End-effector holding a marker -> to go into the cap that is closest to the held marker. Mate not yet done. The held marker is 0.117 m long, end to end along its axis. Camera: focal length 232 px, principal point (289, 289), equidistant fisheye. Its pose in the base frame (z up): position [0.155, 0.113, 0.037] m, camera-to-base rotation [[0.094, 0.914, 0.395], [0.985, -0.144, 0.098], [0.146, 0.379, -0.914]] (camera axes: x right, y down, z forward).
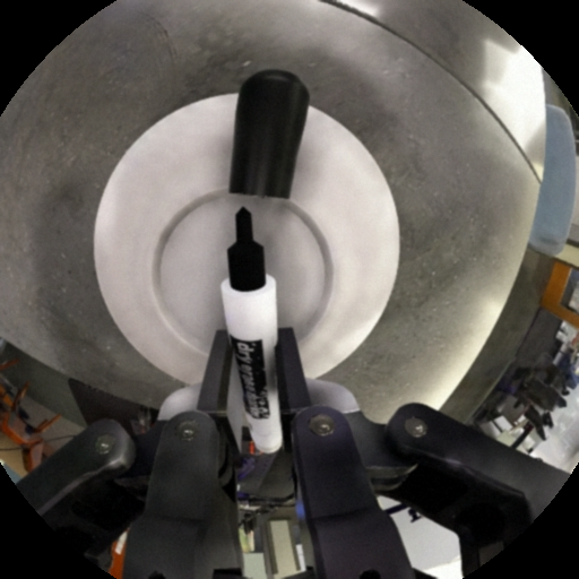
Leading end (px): (243, 206)
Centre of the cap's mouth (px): (259, 195)
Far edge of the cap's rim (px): (258, 195)
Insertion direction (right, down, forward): [0.14, -0.92, -0.37]
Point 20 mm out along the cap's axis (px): (251, 267)
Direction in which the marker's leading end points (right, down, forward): [0.00, -0.89, -0.46]
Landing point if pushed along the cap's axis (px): (244, 194)
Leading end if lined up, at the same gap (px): (257, 206)
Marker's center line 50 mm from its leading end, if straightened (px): (234, 367)
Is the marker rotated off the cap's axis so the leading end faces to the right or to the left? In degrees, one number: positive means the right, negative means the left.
-8
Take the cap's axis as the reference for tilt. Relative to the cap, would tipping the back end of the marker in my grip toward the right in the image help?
No
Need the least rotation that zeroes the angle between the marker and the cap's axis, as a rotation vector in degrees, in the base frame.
[-1, -5, -8]
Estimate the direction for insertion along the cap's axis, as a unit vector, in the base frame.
[-0.97, 0.23, 0.01]
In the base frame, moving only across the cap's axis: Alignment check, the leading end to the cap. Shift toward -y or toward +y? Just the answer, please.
+y
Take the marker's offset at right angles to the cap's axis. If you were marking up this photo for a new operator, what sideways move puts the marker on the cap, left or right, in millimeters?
Right, 3.8 mm
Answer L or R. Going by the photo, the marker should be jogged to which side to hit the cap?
R
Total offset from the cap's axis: 6.2 mm
